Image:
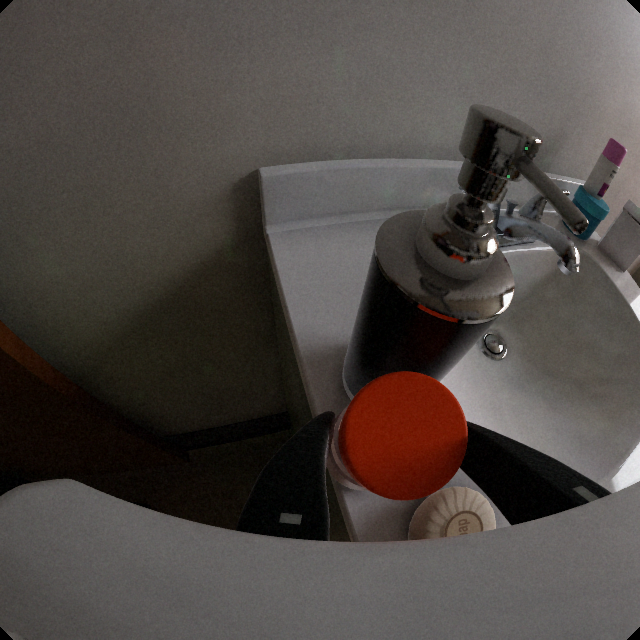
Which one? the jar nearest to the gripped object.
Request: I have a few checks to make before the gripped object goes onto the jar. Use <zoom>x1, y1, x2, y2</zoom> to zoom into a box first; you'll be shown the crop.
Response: <zoom>290, 340, 480, 530</zoom>
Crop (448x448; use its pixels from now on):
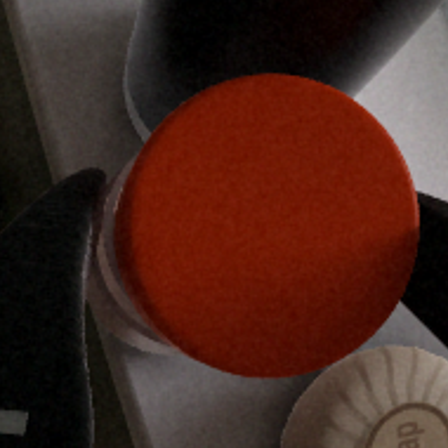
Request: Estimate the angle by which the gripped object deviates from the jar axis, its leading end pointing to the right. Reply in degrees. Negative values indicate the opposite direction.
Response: 2
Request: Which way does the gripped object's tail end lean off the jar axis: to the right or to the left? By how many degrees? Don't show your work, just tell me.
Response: 2° left
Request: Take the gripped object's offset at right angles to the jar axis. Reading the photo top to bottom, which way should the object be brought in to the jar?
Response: Toward the top
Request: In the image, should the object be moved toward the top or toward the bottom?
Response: Top
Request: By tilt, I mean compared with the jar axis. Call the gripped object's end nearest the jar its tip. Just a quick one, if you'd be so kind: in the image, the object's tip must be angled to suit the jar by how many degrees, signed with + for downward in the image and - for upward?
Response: +7°
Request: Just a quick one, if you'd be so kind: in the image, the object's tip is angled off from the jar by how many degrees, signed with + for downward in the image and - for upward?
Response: -7°
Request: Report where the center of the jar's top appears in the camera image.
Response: (212, 229)
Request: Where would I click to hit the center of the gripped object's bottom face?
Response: (255, 231)
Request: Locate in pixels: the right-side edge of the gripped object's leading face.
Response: (383, 221)
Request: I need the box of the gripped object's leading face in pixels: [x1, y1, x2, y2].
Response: [114, 97, 383, 370]
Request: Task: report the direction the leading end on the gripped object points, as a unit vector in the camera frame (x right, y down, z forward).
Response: [-0.01, 0.46, 0.89]
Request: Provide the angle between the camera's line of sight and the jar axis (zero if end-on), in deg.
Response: 18
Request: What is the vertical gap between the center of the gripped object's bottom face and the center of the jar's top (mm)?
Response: 25.4
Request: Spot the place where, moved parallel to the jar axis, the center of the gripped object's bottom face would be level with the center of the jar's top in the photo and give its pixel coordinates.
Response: (223, 255)
